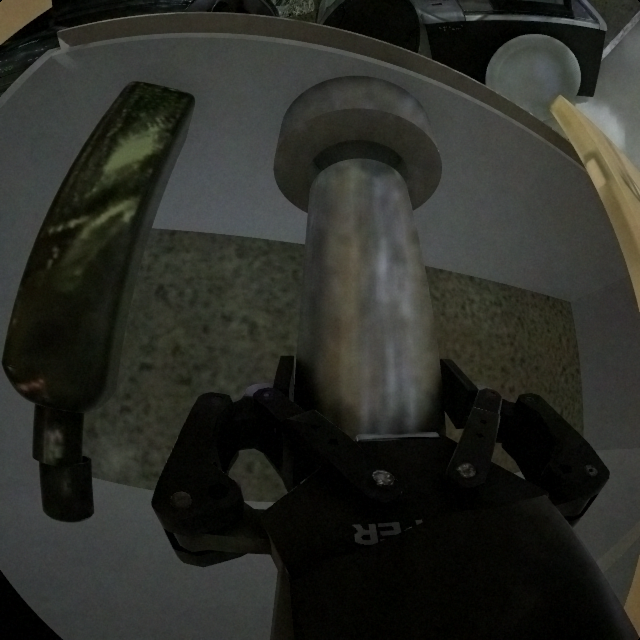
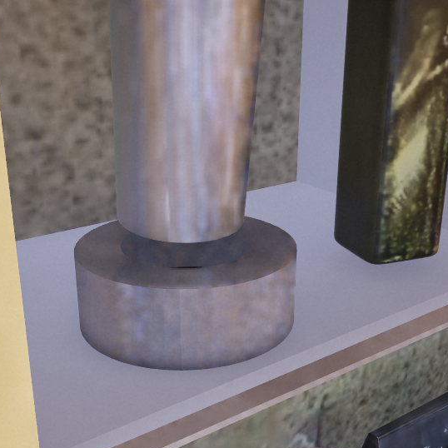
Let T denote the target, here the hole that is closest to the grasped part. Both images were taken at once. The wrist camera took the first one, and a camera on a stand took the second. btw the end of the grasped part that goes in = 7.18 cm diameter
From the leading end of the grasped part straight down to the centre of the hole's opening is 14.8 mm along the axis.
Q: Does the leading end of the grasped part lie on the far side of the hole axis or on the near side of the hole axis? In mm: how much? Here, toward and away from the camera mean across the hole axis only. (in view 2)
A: far side, 2.2 mm

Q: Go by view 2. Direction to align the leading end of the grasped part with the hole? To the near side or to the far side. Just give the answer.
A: near side

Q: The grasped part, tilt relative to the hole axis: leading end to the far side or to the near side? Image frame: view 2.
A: far side

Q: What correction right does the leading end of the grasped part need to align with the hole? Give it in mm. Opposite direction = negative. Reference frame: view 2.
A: 3.0

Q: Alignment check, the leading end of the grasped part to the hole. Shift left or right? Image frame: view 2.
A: right

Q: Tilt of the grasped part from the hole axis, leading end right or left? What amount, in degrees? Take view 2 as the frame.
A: left, 2.7°

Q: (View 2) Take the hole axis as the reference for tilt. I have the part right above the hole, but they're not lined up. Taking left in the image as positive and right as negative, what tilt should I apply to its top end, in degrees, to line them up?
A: 2.7°
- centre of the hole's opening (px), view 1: x=358, y=177
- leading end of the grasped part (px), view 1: x=358, y=195
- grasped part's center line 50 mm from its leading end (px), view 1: x=362, y=251
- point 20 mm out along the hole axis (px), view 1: x=358, y=197
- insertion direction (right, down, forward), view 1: [0.04, -0.95, 0.30]
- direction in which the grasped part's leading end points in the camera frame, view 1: [0.02, -0.92, 0.38]
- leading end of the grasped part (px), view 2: x=181, y=217
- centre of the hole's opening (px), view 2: x=186, y=243
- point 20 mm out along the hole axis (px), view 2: x=186, y=209
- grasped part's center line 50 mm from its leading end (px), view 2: x=183, y=130
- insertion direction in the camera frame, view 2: [-0.02, 0.93, 0.38]
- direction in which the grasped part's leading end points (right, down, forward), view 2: [-0.07, 0.89, 0.44]
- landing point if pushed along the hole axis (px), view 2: x=181, y=242
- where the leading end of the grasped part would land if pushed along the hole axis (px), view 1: x=358, y=180
